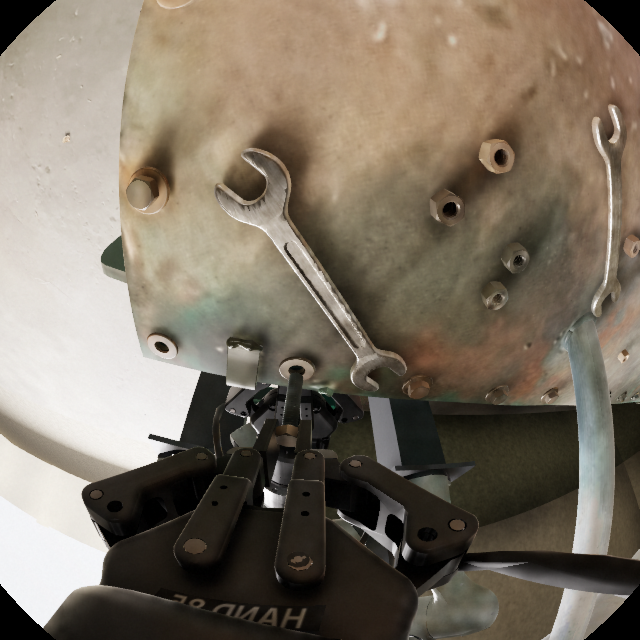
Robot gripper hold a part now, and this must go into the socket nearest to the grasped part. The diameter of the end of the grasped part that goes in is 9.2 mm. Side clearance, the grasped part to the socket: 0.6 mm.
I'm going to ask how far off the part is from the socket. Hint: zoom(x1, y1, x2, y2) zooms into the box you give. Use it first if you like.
zoom(240, 320, 340, 420)
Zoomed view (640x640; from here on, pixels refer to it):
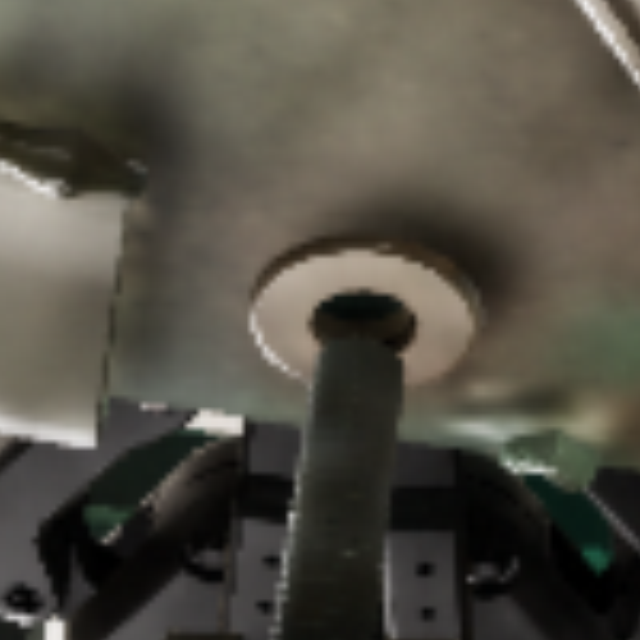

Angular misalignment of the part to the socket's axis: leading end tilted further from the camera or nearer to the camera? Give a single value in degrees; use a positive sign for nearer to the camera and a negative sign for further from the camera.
0

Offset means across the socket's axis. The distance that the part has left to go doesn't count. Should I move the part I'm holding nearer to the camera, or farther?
I should move it farther.

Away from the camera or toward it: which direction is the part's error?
Toward the camera.

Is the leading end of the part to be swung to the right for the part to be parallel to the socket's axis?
No
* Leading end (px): [360, 361]
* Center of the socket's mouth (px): [364, 325]
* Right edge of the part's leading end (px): [407, 366]
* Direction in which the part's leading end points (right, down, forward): [0.05, -0.62, 0.78]
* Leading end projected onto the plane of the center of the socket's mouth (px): [363, 316]
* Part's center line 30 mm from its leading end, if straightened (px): [347, 617]
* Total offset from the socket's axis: 1.6 mm
